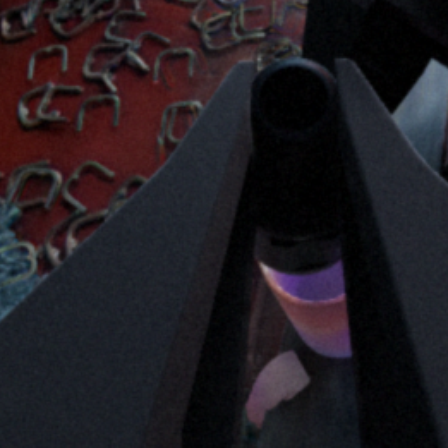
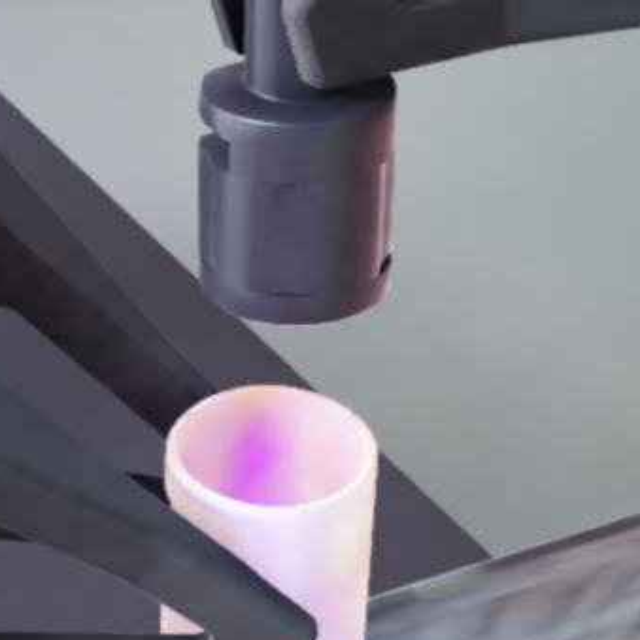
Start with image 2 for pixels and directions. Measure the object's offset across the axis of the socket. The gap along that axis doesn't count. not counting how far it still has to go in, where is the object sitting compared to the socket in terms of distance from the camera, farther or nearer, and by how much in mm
farther, 1.2 mm
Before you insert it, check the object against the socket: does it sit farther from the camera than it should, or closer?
Farther
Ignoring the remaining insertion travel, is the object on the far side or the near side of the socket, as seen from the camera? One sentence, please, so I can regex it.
It is on the far side.
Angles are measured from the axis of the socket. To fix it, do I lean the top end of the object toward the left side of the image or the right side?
Right side
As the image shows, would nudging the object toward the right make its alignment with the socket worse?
Yes
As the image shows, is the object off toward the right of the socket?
Yes
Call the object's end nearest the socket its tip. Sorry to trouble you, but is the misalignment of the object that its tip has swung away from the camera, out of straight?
No
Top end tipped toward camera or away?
away
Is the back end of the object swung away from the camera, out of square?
Yes
